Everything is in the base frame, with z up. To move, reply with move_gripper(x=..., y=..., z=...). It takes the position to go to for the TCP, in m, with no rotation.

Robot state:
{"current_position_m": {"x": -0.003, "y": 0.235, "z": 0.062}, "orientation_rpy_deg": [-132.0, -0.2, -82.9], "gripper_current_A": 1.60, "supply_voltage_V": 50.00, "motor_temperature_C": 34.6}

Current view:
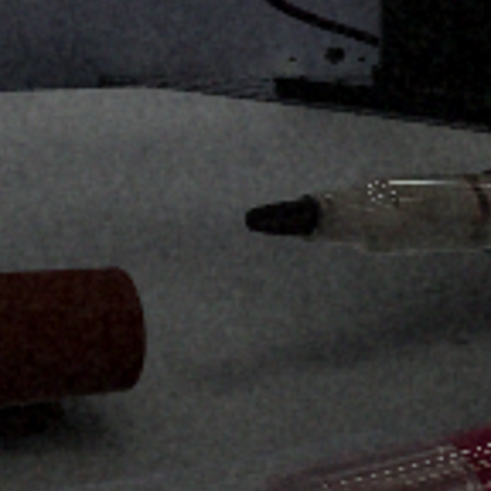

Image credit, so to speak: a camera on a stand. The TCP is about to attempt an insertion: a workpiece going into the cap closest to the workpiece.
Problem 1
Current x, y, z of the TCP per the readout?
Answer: {"x": -0.003, "y": 0.235, "z": 0.062}
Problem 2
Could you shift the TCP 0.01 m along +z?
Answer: move_gripper(x=-0.003, y=0.235, z=0.072)
